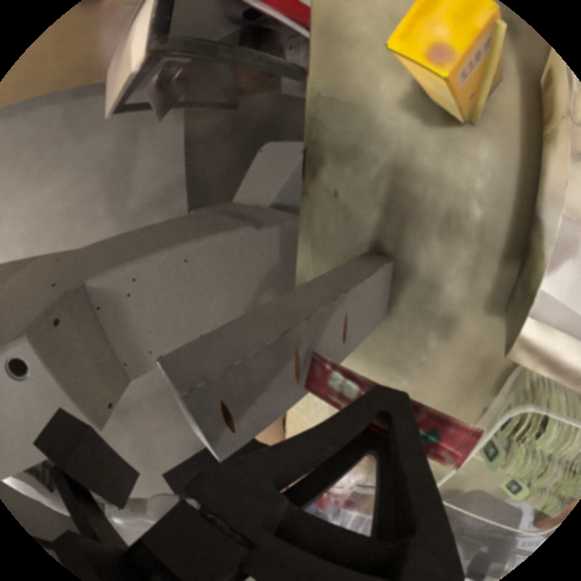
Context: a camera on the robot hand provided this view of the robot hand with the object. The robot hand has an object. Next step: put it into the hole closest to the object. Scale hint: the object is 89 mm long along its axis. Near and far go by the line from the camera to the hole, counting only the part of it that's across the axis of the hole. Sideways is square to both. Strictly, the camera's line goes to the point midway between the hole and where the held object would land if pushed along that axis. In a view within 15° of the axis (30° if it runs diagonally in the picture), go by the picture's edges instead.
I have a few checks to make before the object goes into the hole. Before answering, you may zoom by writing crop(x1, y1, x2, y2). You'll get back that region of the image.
crop(270, 270, 510, 510)
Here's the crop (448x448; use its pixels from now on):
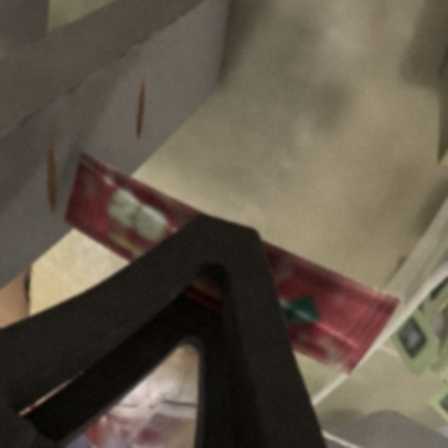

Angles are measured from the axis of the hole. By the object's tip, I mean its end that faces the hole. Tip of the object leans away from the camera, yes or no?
No

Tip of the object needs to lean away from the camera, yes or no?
Yes

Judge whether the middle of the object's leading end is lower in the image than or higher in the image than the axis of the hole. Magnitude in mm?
Higher, 2 mm

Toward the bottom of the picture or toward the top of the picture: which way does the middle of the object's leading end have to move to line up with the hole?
Down
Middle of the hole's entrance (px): (52, 182)
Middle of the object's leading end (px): (71, 187)
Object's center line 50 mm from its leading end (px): (237, 278)
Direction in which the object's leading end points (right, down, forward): [-0.74, -0.29, 0.61]
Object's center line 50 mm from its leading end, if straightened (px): (237, 277)
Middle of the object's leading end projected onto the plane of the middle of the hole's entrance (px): (54, 178)
